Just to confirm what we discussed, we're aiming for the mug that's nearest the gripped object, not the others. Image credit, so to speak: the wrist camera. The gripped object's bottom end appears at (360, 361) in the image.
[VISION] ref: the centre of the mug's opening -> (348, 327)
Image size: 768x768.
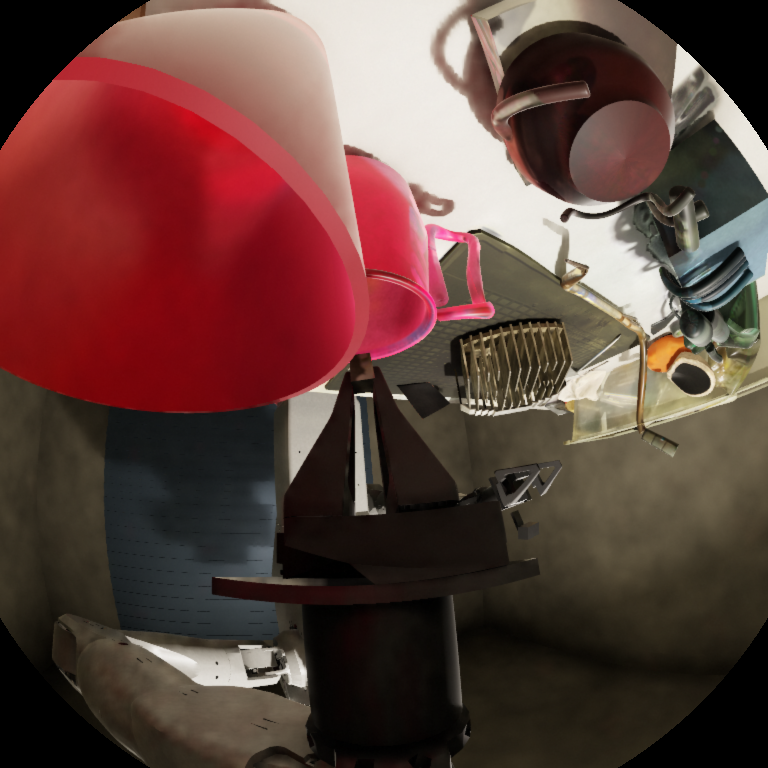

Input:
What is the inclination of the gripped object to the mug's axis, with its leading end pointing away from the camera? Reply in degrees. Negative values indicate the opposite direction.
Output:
4
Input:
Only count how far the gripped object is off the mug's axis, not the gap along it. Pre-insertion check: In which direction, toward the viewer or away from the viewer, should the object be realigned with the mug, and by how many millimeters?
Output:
Away from the viewer, 5.4 mm
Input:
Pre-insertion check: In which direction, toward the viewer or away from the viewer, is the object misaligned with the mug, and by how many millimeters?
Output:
Toward the viewer, 5.4 mm
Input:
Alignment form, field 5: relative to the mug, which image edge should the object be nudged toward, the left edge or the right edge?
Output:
Left edge
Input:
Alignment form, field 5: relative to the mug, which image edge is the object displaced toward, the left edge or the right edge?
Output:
Right edge
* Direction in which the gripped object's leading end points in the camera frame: [-0.09, -0.92, 0.39]
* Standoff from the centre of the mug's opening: 22.4 mm
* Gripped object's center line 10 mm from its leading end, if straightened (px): (361, 380)
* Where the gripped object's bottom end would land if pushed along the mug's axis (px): (357, 322)
